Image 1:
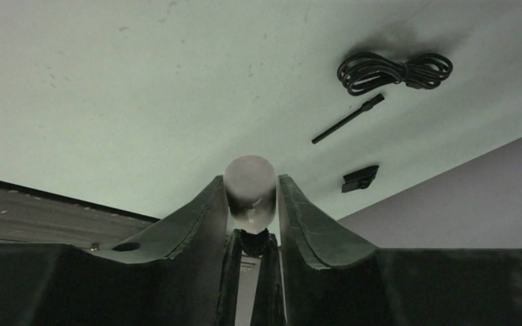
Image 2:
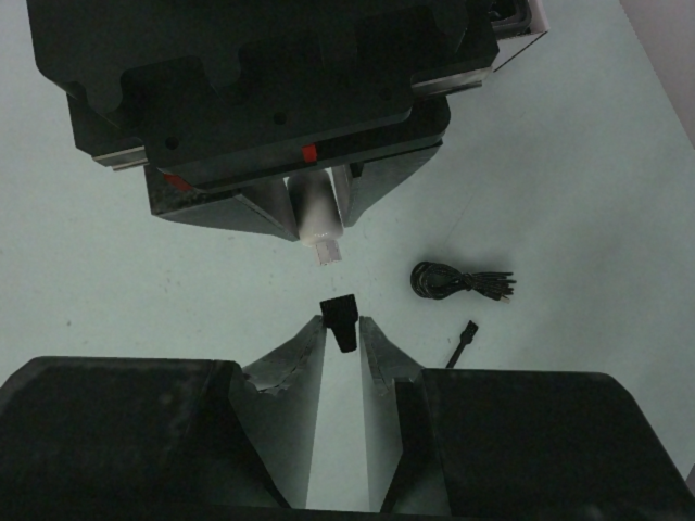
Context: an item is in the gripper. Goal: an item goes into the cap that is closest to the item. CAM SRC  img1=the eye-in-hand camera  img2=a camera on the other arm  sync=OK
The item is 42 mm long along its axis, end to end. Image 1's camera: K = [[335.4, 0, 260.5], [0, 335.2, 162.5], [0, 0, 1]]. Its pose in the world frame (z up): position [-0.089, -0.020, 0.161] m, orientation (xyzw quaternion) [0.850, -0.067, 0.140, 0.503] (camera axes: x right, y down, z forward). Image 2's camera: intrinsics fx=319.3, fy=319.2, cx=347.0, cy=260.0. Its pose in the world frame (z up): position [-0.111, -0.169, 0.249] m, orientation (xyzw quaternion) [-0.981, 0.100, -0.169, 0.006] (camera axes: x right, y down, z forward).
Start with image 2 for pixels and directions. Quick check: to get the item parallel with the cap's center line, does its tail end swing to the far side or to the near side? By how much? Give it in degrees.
0°
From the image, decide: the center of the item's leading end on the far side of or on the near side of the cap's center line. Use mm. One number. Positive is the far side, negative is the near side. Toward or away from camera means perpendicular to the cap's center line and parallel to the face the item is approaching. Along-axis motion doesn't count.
-0.4
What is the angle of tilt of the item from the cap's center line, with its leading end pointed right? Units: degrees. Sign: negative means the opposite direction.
1
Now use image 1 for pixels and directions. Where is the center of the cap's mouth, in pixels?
(254, 235)
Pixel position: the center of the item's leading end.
(254, 222)
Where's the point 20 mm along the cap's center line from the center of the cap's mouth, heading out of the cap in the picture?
(253, 217)
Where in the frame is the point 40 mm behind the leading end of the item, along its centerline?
(249, 176)
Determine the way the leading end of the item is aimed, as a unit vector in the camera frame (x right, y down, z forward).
[0.03, 0.58, 0.81]
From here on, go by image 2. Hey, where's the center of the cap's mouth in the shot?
(336, 297)
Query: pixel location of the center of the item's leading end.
(329, 263)
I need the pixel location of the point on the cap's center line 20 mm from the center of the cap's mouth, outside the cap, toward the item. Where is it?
(326, 254)
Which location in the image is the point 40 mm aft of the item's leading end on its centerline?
(307, 179)
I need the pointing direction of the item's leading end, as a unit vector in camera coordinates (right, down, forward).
[0.25, 0.96, -0.09]
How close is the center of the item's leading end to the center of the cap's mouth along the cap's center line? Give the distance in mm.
15.5 mm
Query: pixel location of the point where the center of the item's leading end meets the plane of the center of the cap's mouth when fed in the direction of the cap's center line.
(337, 297)
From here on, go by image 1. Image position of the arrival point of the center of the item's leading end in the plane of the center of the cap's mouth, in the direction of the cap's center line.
(255, 235)
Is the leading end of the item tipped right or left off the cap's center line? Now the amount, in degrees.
right, 1°
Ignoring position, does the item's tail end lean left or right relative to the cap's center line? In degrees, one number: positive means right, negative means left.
-1
